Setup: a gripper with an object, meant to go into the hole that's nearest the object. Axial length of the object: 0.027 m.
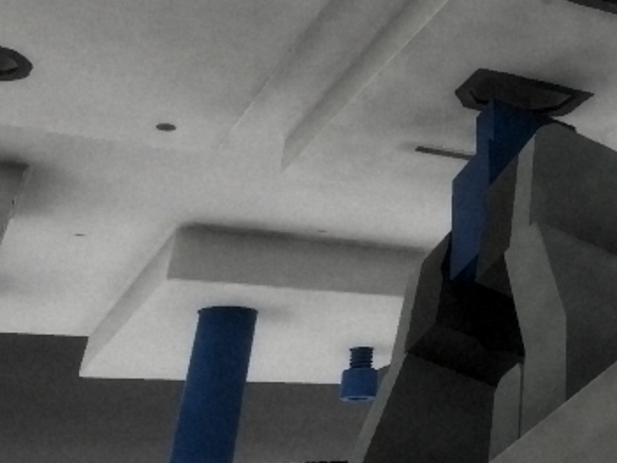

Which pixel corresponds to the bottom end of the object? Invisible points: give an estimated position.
(523, 125)

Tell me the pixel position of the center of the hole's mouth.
(518, 98)

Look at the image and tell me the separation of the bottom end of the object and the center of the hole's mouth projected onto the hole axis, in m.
0.0039 m

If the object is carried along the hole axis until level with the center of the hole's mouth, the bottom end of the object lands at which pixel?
(522, 104)

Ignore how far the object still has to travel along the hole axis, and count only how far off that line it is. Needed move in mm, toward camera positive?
2.7 mm

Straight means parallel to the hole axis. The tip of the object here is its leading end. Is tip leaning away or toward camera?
away
